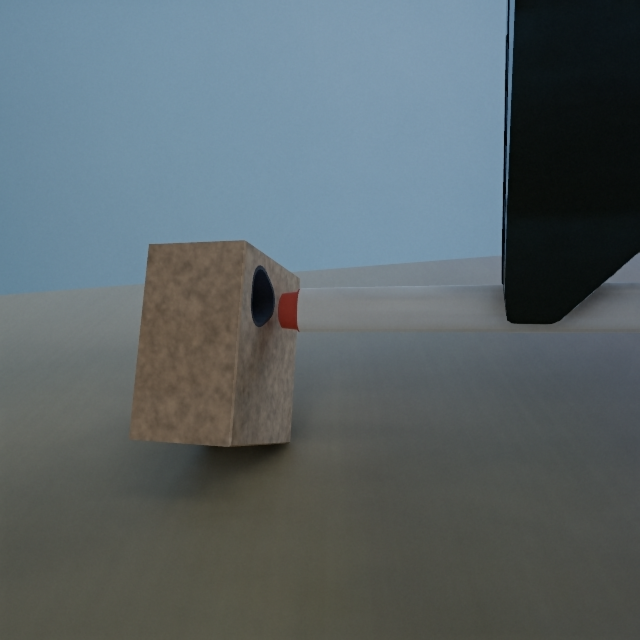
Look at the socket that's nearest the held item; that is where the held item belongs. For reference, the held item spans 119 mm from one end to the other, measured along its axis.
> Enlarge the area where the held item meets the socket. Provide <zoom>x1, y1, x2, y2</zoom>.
<zoom>200, 160, 460, 420</zoom>
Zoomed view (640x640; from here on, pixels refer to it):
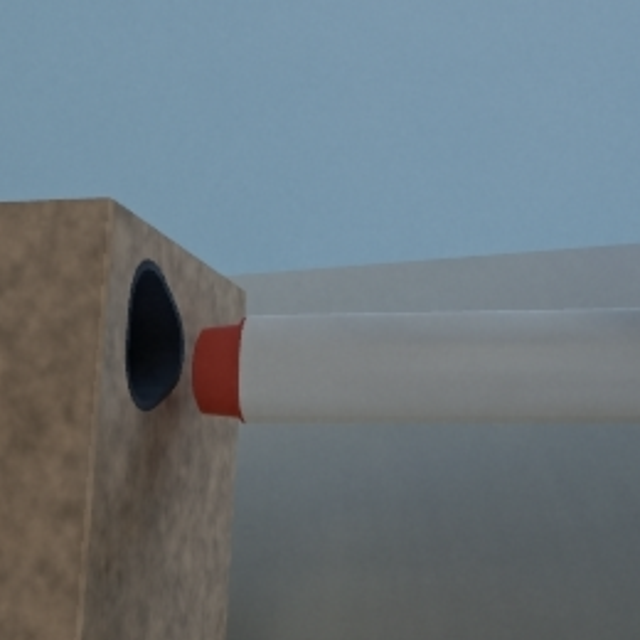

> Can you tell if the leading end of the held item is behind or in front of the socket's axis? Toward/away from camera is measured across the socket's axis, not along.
behind

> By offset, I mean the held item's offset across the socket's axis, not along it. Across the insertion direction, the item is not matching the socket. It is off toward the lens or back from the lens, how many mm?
Back from the lens, 5 mm.

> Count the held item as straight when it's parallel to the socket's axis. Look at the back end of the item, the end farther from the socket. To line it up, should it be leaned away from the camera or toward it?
Toward it
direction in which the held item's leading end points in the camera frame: [-0.97, 0.00, 0.26]
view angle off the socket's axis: 66.7 degrees
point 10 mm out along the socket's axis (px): [237, 337]

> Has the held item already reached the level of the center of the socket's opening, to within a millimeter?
no
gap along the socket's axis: 4 mm
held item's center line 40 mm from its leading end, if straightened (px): [549, 371]
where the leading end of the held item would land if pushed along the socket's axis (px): [171, 372]
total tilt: 3.1 degrees
